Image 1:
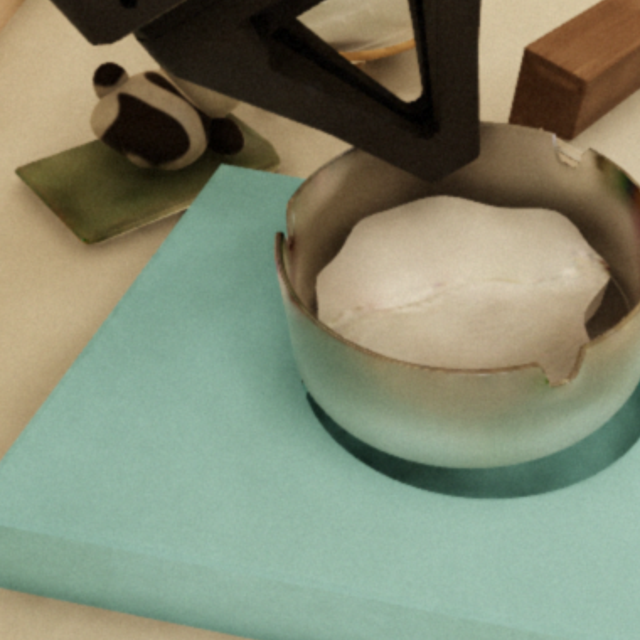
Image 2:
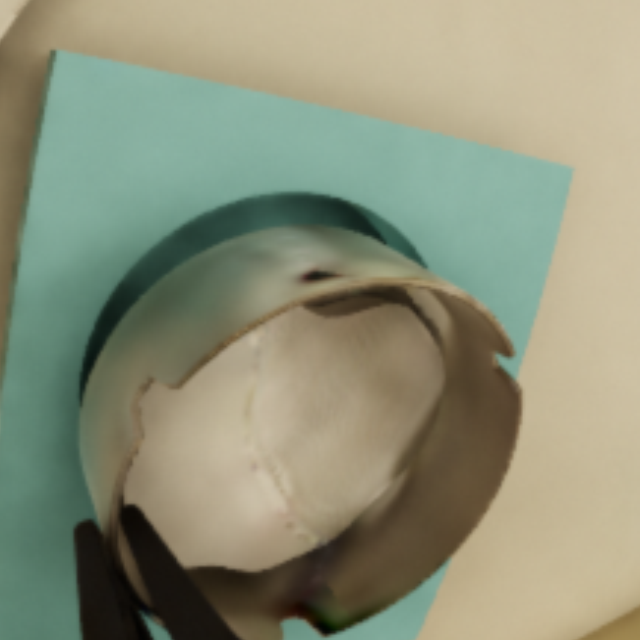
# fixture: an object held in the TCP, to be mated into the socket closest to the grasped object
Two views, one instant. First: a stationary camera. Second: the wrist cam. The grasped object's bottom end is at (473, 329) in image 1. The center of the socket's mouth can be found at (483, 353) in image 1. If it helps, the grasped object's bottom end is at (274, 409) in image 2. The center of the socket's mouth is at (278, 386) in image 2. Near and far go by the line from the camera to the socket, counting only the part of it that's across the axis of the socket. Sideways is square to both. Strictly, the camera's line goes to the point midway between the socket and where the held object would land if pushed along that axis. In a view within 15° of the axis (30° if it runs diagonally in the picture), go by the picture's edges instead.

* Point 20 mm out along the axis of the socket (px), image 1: (489, 289)
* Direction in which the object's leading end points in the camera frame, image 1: [-0.04, 0.70, 0.72]
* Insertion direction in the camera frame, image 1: [-0.10, 0.73, 0.68]
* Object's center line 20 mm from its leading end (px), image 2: (316, 462)
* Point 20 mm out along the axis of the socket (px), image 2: (316, 430)
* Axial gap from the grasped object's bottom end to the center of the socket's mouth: 5.0 mm
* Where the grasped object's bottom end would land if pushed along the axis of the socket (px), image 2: (265, 398)
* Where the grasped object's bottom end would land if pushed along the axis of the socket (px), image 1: (472, 345)
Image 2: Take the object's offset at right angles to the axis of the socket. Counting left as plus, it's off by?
3.8 mm
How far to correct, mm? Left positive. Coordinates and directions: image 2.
-3.8 mm
